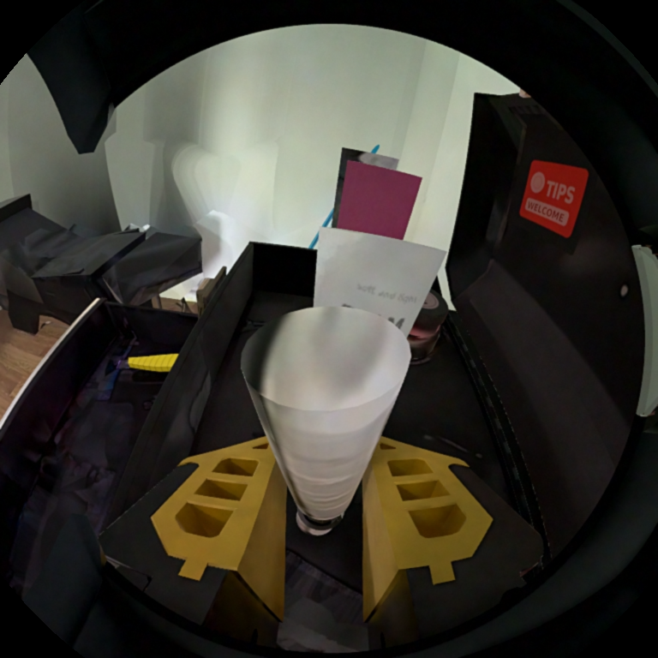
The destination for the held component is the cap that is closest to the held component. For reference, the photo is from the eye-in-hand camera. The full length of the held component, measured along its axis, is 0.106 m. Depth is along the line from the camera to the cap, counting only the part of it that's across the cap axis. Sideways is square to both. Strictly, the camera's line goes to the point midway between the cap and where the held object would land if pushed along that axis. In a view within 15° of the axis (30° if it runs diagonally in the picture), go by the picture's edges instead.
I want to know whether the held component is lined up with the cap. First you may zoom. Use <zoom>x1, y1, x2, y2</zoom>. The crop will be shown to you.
<zoom>270, 420, 370, 520</zoom>
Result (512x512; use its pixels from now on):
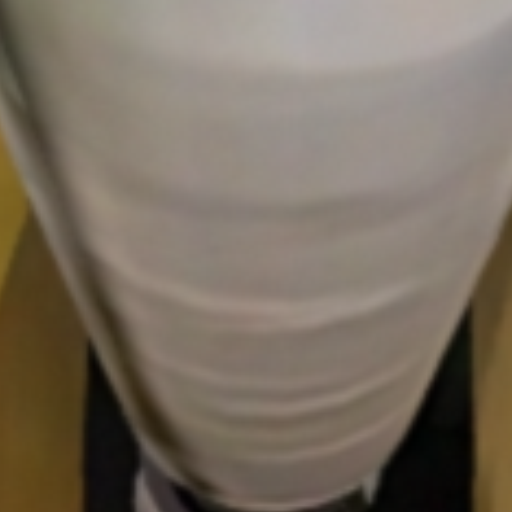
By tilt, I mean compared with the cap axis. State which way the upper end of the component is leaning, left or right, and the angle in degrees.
Left, 7 degrees
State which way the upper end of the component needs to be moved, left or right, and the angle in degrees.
Right, 7 degrees
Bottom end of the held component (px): (265, 448)
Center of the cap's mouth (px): (260, 455)
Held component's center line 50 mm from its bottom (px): (272, 254)
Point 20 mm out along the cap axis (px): (291, 399)
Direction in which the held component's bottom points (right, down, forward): [-0.03, 0.78, 0.62]
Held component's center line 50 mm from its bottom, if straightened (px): (368, 260)
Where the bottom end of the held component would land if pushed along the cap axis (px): (260, 457)
